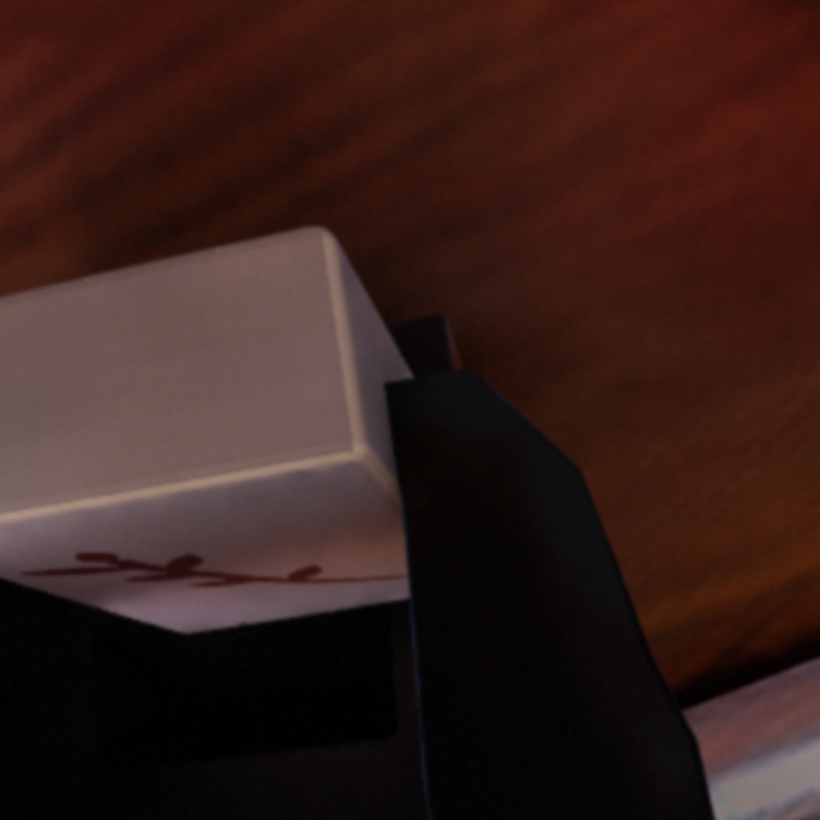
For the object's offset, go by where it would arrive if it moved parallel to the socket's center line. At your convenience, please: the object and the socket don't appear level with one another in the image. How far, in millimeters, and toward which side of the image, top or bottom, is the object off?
Toward the top, 10.9 mm
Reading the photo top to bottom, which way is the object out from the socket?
Toward the top
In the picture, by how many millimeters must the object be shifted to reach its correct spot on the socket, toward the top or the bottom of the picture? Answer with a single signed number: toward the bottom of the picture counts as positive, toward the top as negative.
+10.9 mm
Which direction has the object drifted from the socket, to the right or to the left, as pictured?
It has drifted to the right.
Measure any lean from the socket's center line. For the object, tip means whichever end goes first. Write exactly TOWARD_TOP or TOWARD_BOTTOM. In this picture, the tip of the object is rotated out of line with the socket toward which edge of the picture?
TOWARD_TOP
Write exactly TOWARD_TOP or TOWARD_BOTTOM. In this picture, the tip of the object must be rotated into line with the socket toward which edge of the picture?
TOWARD_BOTTOM
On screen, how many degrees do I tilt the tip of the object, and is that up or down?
14.1°, down
